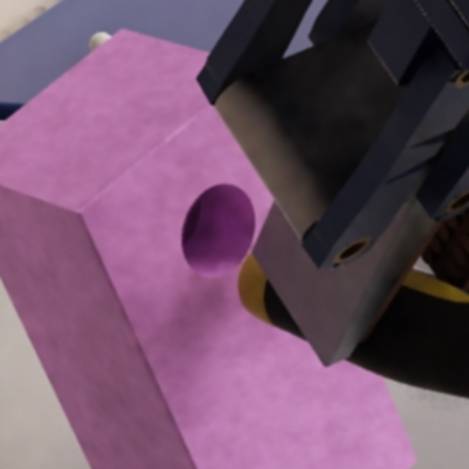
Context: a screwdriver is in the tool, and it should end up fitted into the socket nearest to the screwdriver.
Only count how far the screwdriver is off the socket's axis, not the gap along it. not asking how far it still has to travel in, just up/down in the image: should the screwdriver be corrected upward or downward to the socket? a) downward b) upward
b
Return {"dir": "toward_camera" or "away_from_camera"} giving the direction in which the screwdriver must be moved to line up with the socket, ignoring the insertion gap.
{"dir": "toward_camera"}
